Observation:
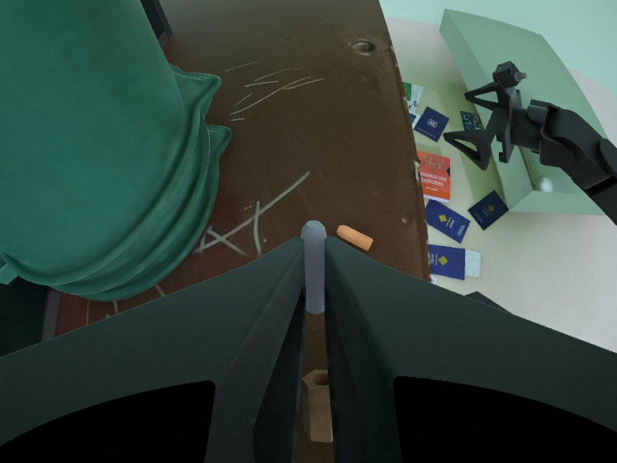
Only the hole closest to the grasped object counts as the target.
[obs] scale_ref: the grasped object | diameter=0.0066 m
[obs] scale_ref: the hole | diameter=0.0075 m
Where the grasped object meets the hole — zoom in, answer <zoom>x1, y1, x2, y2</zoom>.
<zoom>220, 200, 440, 420</zoom>
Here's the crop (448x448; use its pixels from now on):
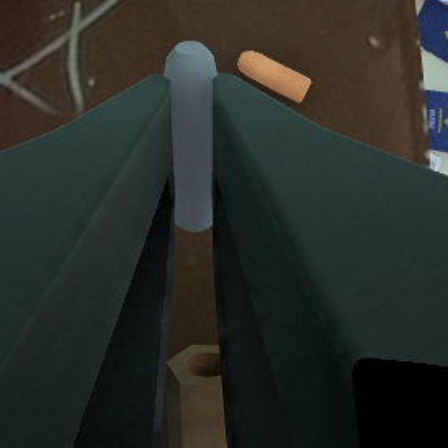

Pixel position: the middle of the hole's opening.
[208, 364]

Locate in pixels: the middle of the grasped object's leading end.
[194, 218]

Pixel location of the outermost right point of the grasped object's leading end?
[217, 217]

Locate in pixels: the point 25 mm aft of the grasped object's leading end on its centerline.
[190, 69]

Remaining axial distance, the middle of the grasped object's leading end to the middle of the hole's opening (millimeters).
26.1 mm

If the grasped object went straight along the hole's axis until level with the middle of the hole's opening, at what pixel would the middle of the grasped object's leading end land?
[198, 365]

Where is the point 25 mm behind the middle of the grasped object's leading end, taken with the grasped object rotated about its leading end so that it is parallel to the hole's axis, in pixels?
[190, 48]

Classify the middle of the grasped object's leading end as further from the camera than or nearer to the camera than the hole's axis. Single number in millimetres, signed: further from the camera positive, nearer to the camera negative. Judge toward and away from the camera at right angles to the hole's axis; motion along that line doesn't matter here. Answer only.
-0.3

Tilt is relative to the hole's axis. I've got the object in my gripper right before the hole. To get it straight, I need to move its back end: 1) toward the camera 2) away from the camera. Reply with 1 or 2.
2

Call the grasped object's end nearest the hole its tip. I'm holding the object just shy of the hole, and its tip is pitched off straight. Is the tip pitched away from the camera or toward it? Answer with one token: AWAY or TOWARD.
AWAY

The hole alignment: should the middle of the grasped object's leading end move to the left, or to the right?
Right

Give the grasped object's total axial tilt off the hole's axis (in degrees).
23°
